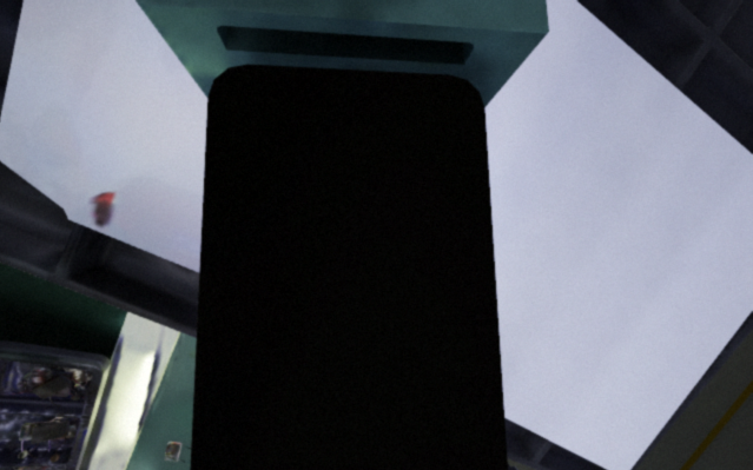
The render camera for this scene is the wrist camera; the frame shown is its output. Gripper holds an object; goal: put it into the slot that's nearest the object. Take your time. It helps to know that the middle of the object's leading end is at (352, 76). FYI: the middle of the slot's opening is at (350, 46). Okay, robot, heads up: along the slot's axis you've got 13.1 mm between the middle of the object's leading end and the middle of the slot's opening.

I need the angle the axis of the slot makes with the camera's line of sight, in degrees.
52°
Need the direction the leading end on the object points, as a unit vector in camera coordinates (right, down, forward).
[-0.02, -0.99, 0.12]
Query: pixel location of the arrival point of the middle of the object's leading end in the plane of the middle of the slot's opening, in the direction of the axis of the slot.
(351, 34)
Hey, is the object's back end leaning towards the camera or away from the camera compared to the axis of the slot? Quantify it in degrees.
away, 1°
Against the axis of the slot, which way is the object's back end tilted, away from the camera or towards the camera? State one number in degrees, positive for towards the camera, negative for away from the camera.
-1
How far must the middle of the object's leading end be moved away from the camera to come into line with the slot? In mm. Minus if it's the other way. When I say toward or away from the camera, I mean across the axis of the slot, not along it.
4.9
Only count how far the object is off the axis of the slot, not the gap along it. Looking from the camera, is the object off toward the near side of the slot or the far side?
Near side
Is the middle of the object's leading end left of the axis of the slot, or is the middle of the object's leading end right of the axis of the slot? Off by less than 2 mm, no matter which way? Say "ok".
ok
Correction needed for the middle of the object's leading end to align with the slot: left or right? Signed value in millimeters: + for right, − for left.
-0.4
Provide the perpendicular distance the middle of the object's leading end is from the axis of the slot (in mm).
4.9 mm
